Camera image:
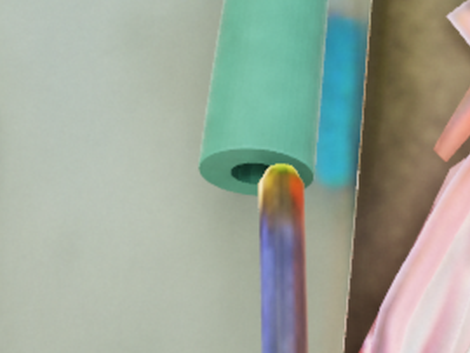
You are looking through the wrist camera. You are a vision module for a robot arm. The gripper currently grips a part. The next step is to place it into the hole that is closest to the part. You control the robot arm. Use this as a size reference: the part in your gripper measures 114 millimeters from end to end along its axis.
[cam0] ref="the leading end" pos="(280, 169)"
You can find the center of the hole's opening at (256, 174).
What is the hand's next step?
Swing the part's rear end 5.8° to the left, pivoting on its leading end. Move the part 4.6 mm to the left and 4.9 mm further from the camera. Then guide it straight in.
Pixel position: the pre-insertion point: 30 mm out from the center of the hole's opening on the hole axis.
(241, 321)
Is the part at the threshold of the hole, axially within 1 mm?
yes
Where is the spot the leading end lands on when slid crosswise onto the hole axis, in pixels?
(255, 178)
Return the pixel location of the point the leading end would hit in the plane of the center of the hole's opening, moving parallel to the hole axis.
(281, 165)
